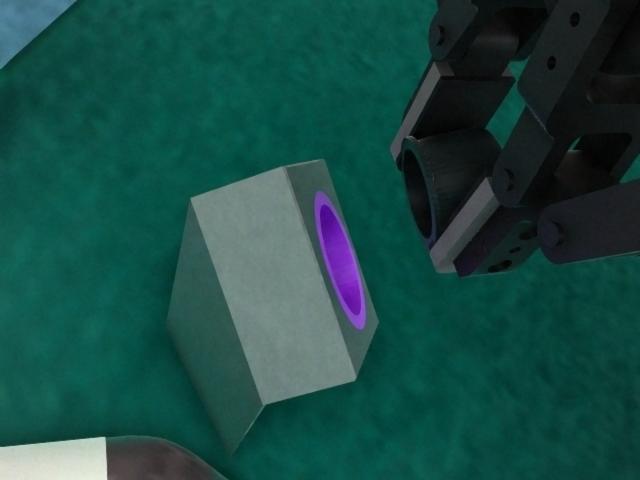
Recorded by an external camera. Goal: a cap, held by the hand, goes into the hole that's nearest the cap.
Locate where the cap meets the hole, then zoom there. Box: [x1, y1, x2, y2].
[220, 60, 510, 350]
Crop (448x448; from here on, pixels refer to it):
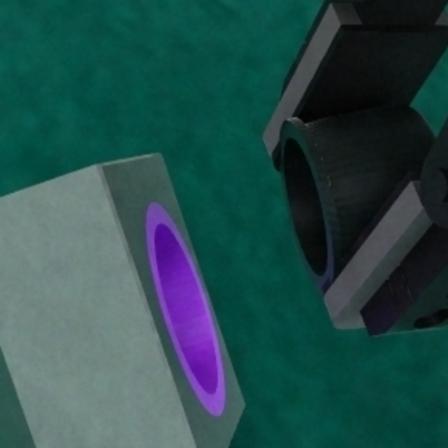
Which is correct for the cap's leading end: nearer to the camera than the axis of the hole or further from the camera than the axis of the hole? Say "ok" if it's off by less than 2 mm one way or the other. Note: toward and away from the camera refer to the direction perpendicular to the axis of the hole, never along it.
ok
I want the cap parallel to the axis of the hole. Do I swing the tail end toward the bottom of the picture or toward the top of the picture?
Up
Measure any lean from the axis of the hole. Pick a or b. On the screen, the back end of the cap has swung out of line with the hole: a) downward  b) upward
a
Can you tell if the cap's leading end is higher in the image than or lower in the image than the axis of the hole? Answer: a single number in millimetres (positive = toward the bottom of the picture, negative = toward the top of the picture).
-11.0
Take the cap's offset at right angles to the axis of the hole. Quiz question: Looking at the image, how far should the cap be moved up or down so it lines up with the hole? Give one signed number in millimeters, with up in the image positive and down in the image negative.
-11.0 mm
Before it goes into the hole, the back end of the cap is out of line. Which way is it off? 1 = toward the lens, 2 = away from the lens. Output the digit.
2
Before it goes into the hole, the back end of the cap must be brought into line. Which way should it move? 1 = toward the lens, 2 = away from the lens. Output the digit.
1
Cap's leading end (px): (304, 207)
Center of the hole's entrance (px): (187, 308)
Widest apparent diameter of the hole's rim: 179 px
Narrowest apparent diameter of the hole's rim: 36 px
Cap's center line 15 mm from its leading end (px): (385, 188)
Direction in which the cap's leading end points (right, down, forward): [-0.97, 0.23, -0.07]
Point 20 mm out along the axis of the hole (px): (292, 275)
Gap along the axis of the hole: 25.8 mm
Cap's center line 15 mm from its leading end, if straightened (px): (387, 180)
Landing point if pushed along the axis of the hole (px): (169, 250)
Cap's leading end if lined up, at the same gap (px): (323, 266)
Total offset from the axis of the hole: 11.0 mm
